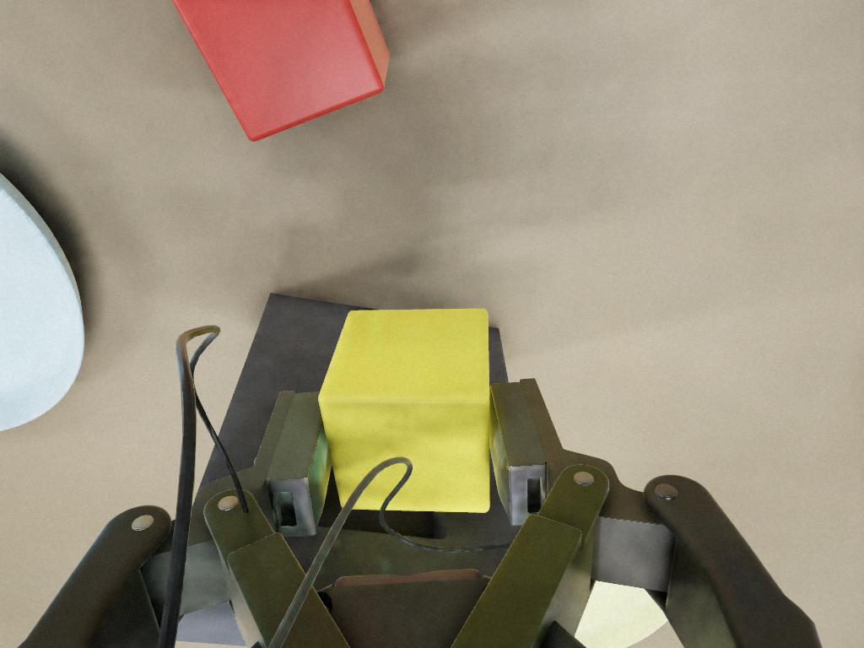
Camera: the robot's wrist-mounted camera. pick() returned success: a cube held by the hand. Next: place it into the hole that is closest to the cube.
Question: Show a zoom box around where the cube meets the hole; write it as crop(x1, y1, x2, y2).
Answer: crop(220, 258, 610, 648)
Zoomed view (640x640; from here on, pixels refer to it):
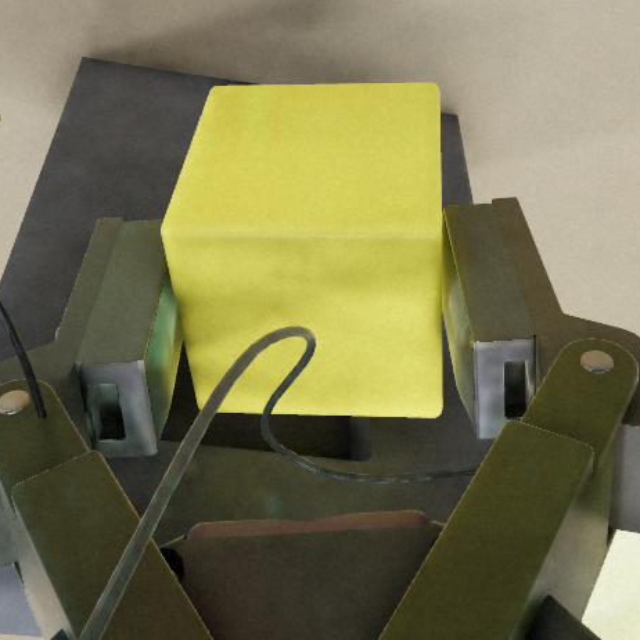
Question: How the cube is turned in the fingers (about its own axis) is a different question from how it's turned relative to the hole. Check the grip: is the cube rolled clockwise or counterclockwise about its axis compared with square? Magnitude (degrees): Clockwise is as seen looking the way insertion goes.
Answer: clockwise, 6°
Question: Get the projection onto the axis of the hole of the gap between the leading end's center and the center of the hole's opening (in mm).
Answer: 8 mm
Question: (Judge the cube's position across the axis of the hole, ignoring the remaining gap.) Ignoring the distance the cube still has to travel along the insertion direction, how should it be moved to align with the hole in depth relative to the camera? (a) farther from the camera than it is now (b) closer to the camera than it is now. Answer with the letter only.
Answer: b
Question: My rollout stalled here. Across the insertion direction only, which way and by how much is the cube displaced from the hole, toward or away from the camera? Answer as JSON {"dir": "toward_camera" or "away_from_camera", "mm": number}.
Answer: {"dir": "away_from_camera", "mm": 3}
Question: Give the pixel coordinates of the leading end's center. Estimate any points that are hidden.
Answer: (329, 329)
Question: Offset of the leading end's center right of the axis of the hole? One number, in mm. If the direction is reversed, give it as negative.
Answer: 16
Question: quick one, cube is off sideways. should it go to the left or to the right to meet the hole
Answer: to the left
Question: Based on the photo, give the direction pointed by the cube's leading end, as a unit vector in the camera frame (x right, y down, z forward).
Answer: [0.06, 0.83, 0.55]
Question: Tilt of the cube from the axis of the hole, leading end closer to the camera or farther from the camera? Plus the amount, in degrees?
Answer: closer, 1°
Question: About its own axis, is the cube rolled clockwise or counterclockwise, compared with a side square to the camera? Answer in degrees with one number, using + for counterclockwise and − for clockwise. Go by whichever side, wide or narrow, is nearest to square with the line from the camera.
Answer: -9
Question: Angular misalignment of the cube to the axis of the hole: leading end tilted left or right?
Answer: right
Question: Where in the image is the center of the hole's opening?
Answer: (250, 345)
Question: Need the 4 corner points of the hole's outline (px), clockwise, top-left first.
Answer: (147, 245), (363, 273), (371, 462), (107, 435)
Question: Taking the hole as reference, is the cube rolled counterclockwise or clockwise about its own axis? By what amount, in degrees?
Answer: clockwise, 5°
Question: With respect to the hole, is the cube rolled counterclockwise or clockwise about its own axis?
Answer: clockwise
